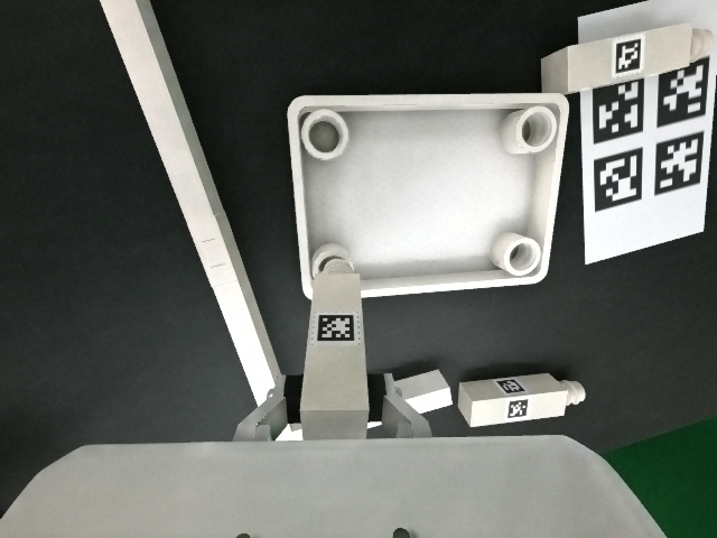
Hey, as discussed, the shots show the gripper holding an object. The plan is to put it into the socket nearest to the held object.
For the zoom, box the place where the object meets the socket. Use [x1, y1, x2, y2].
[280, 240, 400, 360]
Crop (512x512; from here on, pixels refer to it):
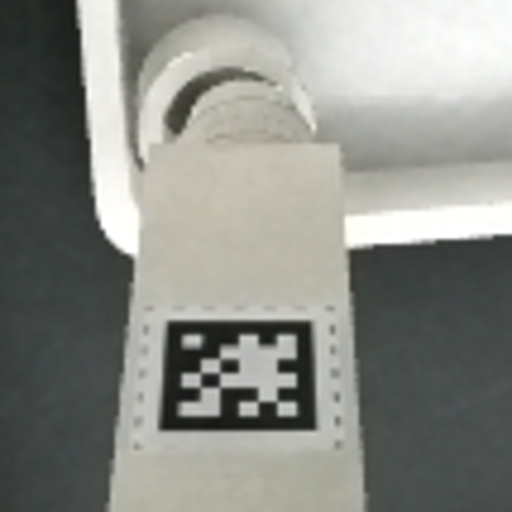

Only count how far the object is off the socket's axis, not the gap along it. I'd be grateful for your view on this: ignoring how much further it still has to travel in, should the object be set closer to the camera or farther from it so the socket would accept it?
farther

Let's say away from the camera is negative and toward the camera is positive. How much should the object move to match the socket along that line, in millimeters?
-3.3 mm

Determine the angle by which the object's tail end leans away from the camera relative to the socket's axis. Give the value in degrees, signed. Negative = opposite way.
+18

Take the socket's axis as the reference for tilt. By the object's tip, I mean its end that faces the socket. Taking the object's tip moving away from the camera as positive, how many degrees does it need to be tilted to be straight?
18°

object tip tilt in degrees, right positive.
9

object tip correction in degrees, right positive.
-9
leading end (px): (245, 123)
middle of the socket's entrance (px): (229, 131)
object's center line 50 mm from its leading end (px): (242, 319)
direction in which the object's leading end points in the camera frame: [-0.04, -0.58, 0.81]

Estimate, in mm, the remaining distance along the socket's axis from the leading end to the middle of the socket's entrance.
Hard to tell from this far: roughly 0 to 20 mm. A closer look would settle it.
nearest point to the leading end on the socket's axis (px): (232, 145)
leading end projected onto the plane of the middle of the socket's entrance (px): (242, 110)
